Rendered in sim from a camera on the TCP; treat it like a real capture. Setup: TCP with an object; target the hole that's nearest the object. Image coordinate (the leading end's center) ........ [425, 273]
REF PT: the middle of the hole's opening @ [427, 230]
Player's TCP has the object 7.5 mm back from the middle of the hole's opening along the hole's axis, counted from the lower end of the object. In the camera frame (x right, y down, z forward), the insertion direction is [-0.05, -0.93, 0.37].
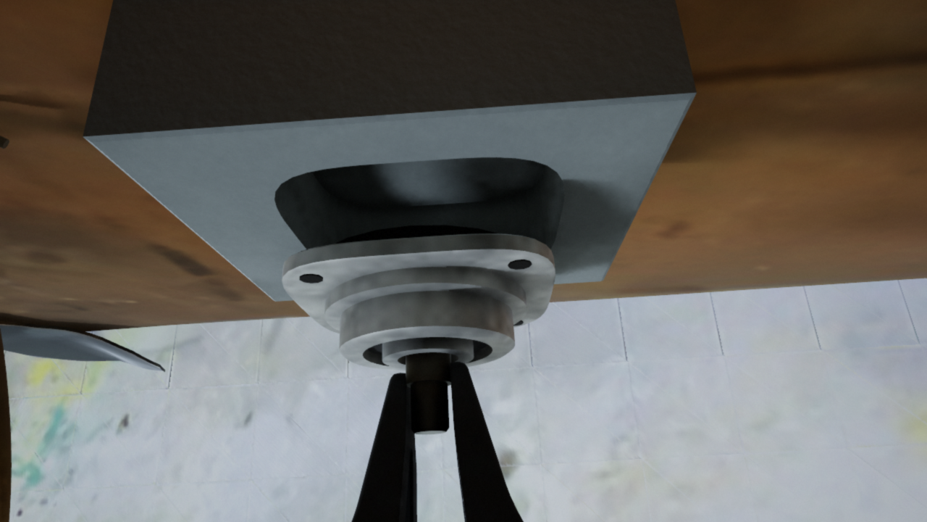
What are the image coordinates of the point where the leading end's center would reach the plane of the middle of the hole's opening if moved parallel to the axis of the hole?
[425, 243]
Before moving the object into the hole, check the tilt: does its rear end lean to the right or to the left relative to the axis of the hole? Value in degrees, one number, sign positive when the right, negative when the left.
0.2
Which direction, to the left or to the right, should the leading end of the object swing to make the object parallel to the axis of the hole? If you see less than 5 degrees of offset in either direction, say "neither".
neither
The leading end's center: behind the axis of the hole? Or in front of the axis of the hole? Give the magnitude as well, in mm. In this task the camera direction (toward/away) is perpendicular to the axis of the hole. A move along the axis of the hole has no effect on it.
7.6 mm behind
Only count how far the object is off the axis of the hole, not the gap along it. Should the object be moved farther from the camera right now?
No
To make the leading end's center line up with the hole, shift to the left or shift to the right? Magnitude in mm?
0.7 mm right
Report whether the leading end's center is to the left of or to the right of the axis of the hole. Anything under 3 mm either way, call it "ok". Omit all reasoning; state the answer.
ok
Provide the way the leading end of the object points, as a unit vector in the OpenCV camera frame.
[-0.05, -0.93, 0.38]
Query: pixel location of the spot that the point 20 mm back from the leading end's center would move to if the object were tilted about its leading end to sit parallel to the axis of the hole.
[427, 359]
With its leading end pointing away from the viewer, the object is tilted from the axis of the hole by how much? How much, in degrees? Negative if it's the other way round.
0.6
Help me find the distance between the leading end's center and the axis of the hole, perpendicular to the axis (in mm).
7.6
